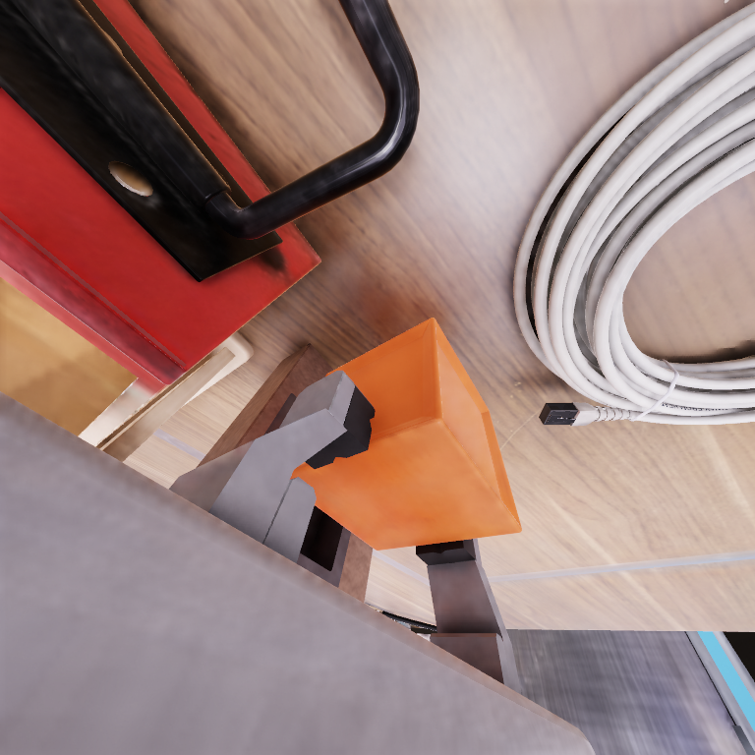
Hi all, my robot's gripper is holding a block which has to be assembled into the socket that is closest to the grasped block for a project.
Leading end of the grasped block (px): [348, 455]
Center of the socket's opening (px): [312, 484]
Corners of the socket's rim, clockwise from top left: [295, 409], [358, 468], [331, 572], [234, 512]
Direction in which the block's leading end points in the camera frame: [-0.81, 0.39, 0.43]
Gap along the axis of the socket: 31 mm
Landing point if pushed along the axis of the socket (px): [299, 470]

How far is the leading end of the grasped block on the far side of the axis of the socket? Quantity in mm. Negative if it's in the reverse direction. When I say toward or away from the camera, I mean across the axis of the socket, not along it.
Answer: -6

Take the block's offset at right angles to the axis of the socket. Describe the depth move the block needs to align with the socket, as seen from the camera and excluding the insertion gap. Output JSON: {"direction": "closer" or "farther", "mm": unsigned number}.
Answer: {"direction": "farther", "mm": 6}

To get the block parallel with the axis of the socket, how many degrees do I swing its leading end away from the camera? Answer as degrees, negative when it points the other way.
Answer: 1

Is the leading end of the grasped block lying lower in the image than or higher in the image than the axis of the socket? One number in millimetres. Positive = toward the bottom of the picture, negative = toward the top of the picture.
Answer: -8

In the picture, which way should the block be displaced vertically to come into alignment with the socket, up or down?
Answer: Down
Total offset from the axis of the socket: 10 mm
